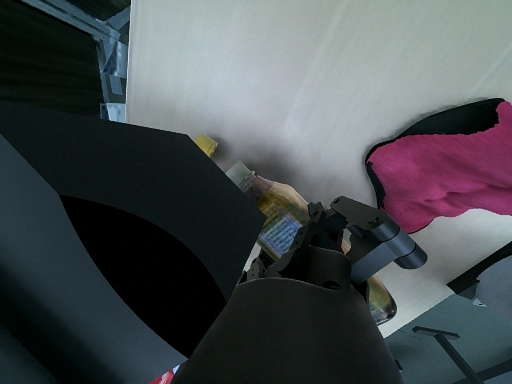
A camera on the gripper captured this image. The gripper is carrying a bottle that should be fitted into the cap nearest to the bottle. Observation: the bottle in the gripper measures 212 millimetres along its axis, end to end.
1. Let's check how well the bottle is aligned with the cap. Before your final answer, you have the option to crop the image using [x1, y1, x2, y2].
[170, 110, 290, 230]
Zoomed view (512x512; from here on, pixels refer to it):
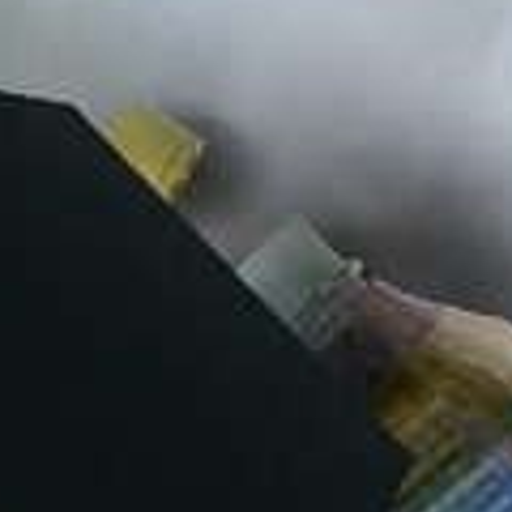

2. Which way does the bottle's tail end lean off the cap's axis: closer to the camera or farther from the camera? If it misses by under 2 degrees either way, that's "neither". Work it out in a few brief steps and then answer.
If it were straight, the bottle would be seen about 94° from end-on
It's seen about 79° from end-on
Its tail end leans 94 - 79 = 15° closer to the camera, so its leading end points farther from the camera
So: closer

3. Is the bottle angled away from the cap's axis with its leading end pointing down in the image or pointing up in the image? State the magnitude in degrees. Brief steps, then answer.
Leading end at x=264, y=252
50 mm back along its center line: x=401, y=391
If it were straight, that would be at x=421, y=347
The difference has a component of 45.5 px down in the image
At about 3.75 px/mm, that's 45.5 / 3.75 = 12.1 mm
Its tail end leans asin(12.1 / 50) = 14° that way, so its leading end points up in the image
So: 14 degrees up

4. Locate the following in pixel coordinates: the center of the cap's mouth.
x=174, y=192

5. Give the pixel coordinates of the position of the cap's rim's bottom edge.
x=149, y=235

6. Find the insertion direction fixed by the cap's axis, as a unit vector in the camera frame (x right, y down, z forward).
[-0.83, -0.49, -0.27]

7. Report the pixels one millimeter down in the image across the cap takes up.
3.8

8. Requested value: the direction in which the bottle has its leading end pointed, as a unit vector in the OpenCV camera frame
[-0.70, -0.71, -0.01]

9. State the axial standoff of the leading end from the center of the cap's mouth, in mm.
26.8

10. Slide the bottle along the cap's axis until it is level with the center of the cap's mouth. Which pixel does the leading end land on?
x=169, y=195
